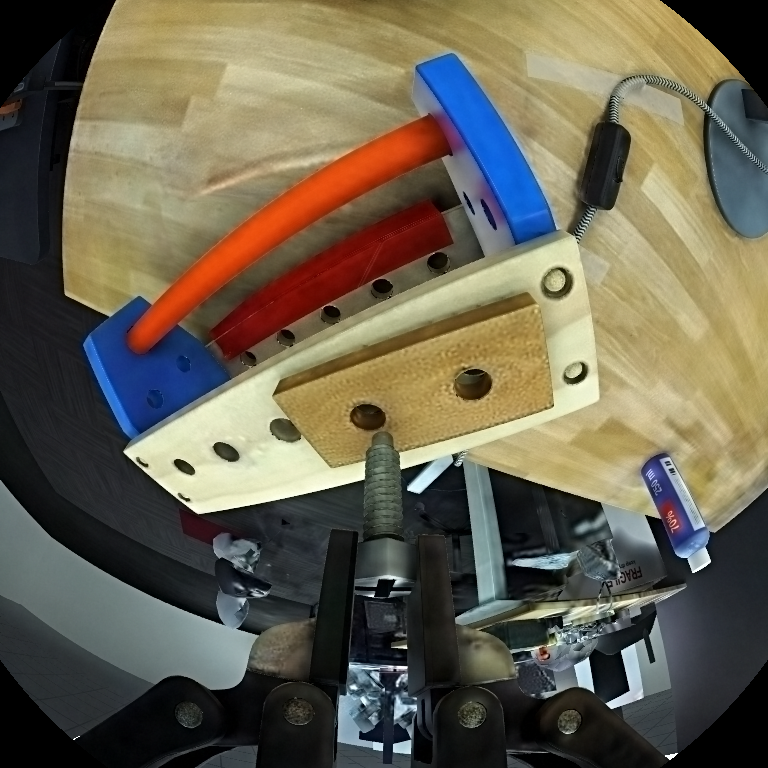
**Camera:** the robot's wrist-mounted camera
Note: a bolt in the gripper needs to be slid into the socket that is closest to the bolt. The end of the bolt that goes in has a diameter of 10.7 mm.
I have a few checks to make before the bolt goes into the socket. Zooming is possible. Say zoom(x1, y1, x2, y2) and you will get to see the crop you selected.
zoom(270, 320, 480, 530)
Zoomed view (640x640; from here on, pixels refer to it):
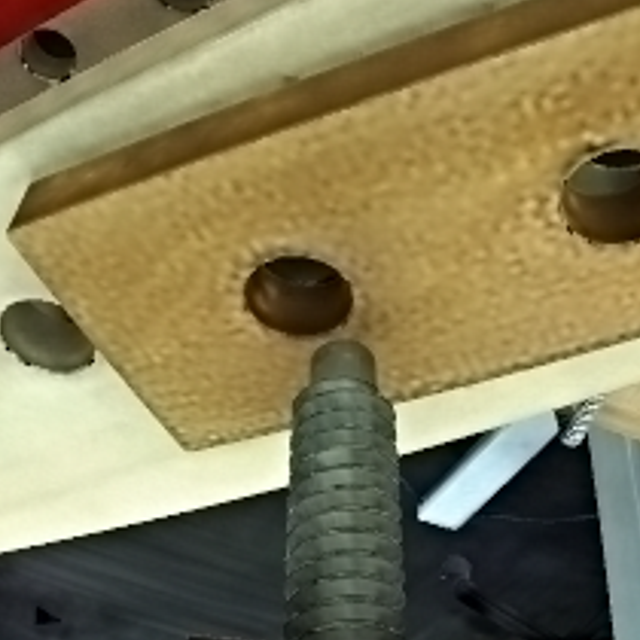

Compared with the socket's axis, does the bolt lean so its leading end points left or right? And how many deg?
Left, 3.3°

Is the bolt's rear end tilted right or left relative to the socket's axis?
Right

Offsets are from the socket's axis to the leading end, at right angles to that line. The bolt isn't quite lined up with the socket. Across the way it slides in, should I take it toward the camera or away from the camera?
toward

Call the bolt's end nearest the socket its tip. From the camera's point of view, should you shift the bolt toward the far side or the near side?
The near side

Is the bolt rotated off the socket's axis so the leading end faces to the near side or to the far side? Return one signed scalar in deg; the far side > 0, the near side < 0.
0.5

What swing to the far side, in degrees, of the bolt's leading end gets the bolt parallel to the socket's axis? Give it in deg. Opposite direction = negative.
-0.5

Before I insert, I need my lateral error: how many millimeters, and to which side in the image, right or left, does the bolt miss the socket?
6 mm, right

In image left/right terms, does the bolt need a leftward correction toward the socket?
Yes

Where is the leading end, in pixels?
(342, 360)

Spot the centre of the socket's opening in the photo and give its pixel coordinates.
(298, 299)

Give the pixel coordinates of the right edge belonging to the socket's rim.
(353, 305)

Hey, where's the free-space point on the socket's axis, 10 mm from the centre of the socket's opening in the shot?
(289, 366)

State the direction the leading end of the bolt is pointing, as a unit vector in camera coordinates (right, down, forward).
[-0.01, -0.61, 0.79]

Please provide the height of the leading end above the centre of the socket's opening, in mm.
5 mm

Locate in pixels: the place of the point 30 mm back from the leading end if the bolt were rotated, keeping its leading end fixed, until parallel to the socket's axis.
(325, 599)

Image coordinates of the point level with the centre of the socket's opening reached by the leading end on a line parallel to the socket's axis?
(345, 331)
